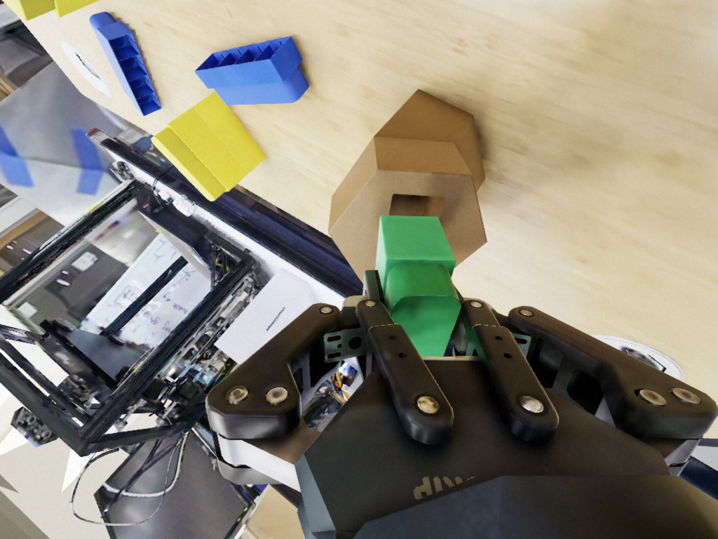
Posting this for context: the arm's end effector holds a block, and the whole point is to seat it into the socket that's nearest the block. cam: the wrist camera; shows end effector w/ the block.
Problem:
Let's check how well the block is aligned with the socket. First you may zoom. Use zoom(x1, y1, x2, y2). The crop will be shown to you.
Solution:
zoom(230, 130, 520, 420)
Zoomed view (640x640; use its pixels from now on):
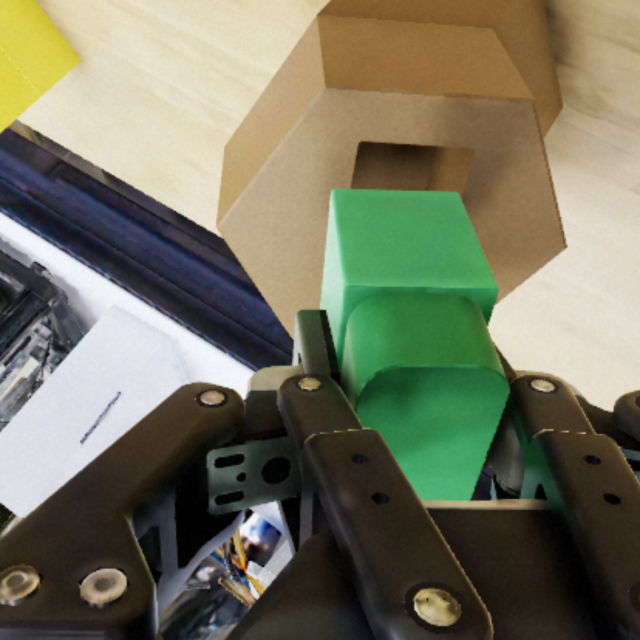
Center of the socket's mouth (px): (394, 238)
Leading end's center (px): (378, 292)
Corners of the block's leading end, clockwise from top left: (331, 188), (459, 191), (416, 374), (314, 372)
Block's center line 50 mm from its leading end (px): (407, 438)
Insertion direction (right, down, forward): [-0.01, -0.70, 0.72]
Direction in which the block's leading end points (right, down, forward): [-0.01, -0.64, 0.77]
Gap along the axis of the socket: 0.0270 m
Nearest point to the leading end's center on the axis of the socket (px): (407, 299)
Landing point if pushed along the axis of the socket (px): (368, 231)

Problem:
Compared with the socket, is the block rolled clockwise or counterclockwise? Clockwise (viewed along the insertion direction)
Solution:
Counterclockwise

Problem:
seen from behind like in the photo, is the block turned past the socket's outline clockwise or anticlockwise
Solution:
anticlockwise

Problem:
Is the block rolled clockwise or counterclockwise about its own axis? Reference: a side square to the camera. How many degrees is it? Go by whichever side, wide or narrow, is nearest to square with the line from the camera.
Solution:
Clockwise, 16°

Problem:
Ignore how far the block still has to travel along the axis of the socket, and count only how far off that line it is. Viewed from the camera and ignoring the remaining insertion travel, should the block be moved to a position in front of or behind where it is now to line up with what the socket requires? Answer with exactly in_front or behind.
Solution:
behind

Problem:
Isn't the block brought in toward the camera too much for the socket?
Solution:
Yes

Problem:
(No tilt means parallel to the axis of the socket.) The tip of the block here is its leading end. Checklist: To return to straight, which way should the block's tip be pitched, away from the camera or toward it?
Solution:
The tip should be pitched 4° toward the camera.

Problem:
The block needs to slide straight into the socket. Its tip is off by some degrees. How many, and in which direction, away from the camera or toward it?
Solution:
4 degrees, away from the camera.

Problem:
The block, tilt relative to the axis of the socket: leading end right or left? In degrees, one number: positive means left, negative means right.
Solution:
+1
